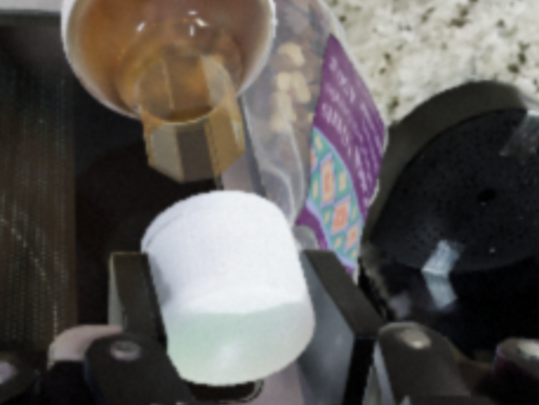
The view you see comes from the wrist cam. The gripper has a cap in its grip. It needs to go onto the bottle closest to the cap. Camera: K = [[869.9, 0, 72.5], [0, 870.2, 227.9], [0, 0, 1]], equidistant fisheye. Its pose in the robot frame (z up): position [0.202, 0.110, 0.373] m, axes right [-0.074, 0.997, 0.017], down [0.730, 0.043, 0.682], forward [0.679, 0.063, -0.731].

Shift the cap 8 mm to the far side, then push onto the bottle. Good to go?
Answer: Not yet. Tilt the cap's tail end 3° to the near side, pivoting on its leading end. Then make that move, and push it straight on.

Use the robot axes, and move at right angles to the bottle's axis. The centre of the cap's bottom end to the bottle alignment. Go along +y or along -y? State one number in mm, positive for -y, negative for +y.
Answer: -3

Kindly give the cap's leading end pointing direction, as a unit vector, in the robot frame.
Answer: [-0.06, 0.01, -1.00]

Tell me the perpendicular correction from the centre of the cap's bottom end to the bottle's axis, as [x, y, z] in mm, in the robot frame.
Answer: [7.9, 2.8, 0.0]

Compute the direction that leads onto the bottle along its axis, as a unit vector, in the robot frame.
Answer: [0.00, 0.00, -1.00]
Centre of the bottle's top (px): (195, 143)
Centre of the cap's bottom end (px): (215, 245)
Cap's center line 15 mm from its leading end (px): (224, 303)
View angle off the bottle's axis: 38°
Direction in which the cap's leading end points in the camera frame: [-0.01, -0.73, 0.69]
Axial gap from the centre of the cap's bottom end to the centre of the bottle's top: 44 mm
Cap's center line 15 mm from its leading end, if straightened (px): (225, 300)
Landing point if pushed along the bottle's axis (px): (189, 116)
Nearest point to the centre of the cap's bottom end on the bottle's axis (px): (221, 272)
